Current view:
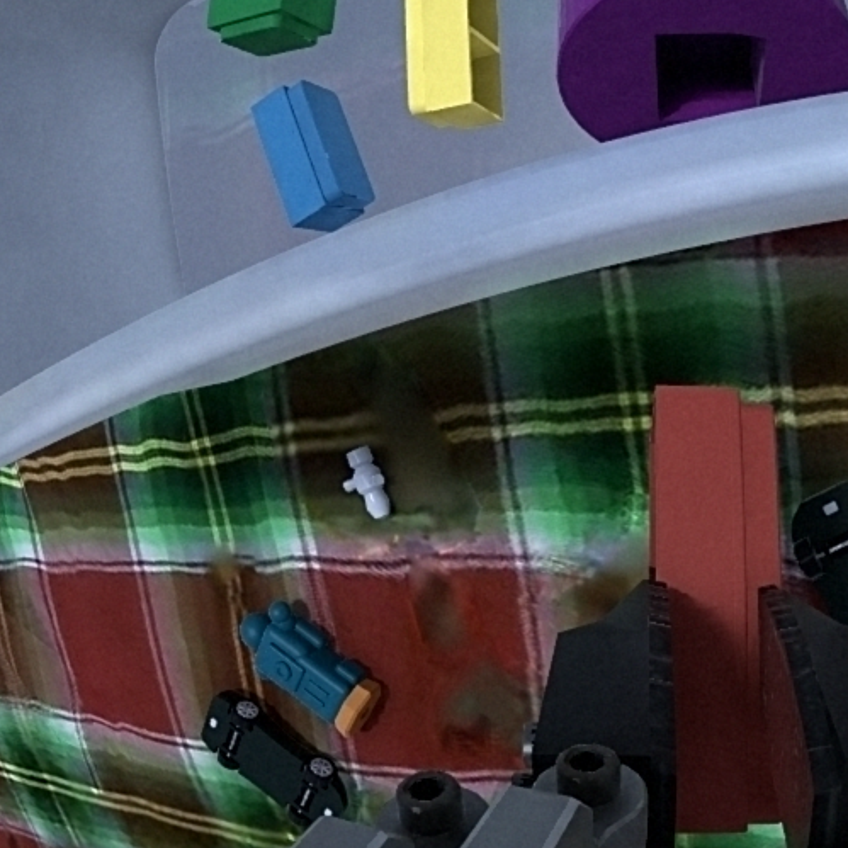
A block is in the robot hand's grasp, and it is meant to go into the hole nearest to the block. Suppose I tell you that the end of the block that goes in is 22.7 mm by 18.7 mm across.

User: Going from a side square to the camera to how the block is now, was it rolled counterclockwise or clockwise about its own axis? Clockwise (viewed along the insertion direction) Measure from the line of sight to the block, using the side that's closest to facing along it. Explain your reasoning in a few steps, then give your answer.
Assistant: Across its leading end, its midline runs from (652, 415) to (762, 419)
Square to the camera, that would run from (652, 418) to (763, 416)
So it's rolled about 7° clockwise
Final answer: Clockwise
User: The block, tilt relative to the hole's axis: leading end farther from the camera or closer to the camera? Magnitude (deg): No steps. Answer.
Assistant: 1 degree farther
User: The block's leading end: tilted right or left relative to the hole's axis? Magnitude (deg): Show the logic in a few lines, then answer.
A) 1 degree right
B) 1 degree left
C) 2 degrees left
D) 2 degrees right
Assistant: Leading end at (707, 417)
50 mm back along its center line: (711, 719)
If it were straight, that would be at (722, 719)
The difference has a component of 10.9 px left
At about 6.47 px/mm, that's 10.9 / 6.47 = 1.7 mm
Its rear end leans asin(1.7 / 50) = 2° that way, so its leading end points right
Final answer: D
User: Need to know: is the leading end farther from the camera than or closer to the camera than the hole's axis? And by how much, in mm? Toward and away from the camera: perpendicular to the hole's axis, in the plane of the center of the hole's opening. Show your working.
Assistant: Leading end at (707, 417), hole at (710, 78)
Gap along the axis ≈ 70.9 mm
Pushed straight in, it lands at (682, 111)
Its miss has a component of 30.6 px farther from the camera
Scale that way ≈ 3.35 px/mm
Offset = 30.6 / 3.35 = 9.1 mm
Final answer: 9.1 mm farther
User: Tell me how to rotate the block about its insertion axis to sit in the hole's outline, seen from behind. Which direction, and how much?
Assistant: Counterclockwise, 4 degrees
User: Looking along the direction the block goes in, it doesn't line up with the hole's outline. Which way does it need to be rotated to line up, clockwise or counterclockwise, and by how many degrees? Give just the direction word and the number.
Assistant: counterclockwise 4
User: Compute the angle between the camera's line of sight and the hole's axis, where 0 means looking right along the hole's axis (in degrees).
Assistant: 43
